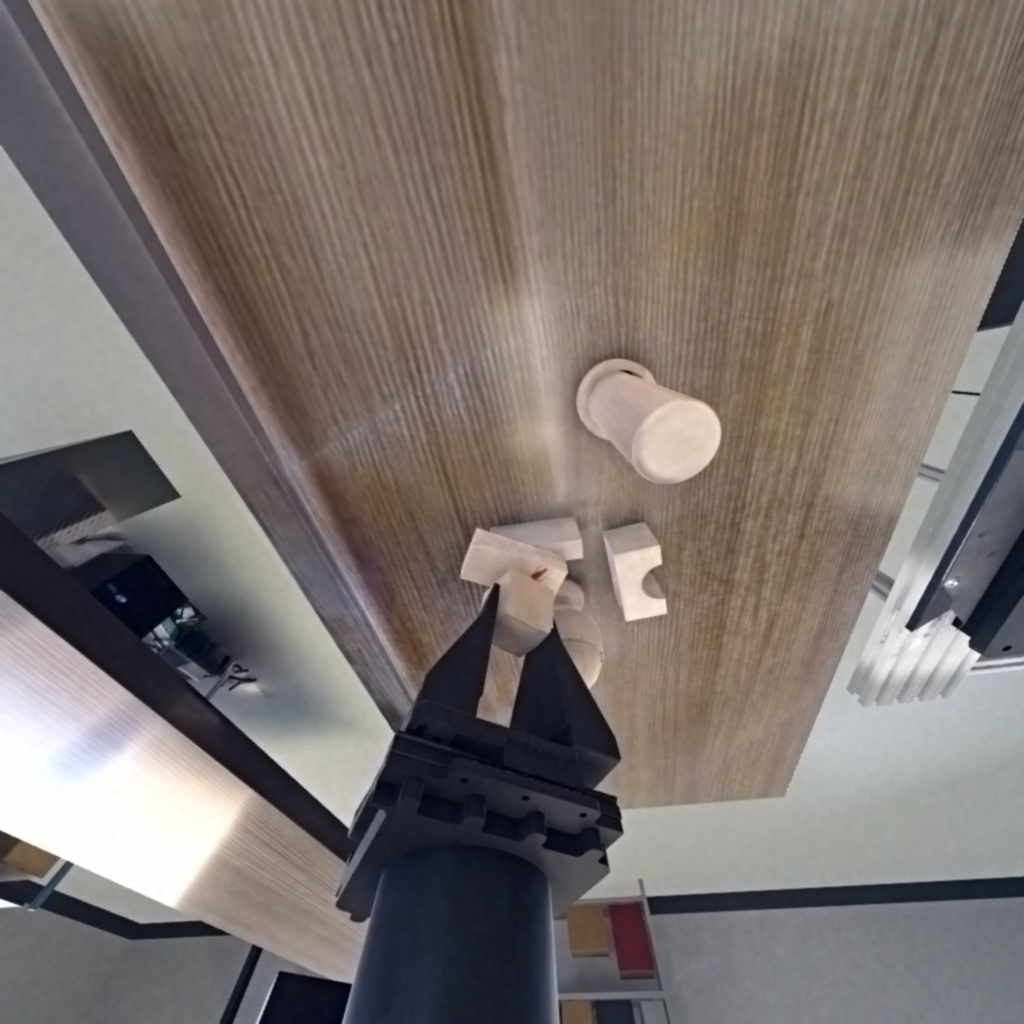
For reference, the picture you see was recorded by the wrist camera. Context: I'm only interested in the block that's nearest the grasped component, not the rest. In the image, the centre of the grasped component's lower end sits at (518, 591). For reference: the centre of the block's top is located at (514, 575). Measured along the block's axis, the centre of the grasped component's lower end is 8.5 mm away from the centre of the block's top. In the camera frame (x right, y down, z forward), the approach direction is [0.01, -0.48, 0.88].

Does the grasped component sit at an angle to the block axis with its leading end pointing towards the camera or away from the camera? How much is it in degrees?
Towards, 6 deg

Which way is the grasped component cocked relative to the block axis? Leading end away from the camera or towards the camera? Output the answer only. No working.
Towards

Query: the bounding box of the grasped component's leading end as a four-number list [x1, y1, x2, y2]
[484, 565, 553, 614]

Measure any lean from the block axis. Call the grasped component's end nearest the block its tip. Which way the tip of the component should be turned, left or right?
It should be turned to the left.

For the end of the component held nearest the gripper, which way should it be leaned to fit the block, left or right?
right

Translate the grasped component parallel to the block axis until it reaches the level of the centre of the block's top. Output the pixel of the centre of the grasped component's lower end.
(518, 581)

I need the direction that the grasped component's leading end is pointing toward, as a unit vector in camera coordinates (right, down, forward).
[0.13, -0.57, 0.81]

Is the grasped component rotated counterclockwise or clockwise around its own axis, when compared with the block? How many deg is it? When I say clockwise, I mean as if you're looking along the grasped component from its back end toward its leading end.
Clockwise, 12 deg

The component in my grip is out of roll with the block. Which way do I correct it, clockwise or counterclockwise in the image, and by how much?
Counterclockwise, by 12°.

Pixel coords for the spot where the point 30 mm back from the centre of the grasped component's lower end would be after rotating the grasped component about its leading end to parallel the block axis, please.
(518, 631)

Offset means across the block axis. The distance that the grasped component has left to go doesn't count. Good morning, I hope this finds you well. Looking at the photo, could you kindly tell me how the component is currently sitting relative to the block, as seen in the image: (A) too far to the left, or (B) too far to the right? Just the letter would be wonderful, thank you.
B

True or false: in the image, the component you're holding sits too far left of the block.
False

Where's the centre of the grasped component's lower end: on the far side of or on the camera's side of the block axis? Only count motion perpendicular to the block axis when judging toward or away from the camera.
Far side

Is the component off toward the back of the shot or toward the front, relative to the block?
Toward the back

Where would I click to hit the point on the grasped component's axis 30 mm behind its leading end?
(511, 635)

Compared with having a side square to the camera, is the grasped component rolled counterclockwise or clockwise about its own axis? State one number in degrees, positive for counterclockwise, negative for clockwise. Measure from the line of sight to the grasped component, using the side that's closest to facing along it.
-28

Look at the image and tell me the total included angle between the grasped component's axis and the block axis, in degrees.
9 deg
